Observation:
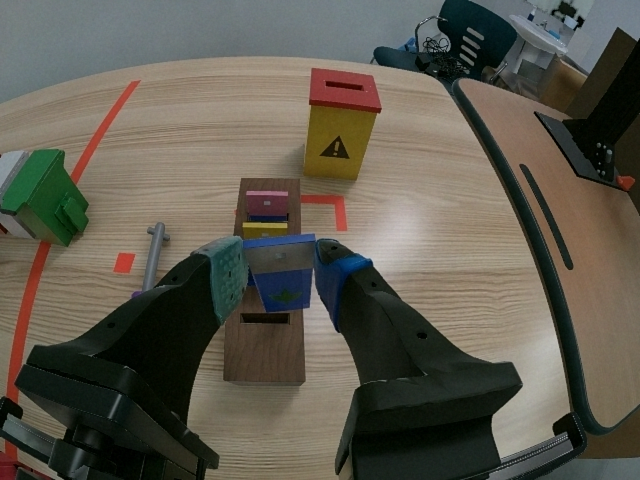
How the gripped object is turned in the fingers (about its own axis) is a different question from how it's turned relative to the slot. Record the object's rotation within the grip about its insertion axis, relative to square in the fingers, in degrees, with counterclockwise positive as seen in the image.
+7°
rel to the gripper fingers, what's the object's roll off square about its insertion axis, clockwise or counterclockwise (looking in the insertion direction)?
counterclockwise
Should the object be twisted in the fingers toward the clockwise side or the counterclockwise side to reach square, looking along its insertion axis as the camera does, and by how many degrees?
the clockwise side, 7 degrees
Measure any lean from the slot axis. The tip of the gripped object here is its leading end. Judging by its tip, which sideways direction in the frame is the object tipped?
Right
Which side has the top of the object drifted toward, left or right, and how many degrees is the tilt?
Left, 3°
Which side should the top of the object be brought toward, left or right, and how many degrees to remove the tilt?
Right, 3°
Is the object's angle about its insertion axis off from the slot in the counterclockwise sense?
Yes.
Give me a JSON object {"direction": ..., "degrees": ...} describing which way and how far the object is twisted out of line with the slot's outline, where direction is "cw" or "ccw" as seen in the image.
{"direction": "ccw", "degrees": 6}
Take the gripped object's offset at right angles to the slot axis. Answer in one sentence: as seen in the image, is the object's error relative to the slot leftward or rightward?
Its error is rightward.
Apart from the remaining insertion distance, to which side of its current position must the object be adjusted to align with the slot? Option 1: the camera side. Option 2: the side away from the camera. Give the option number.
1
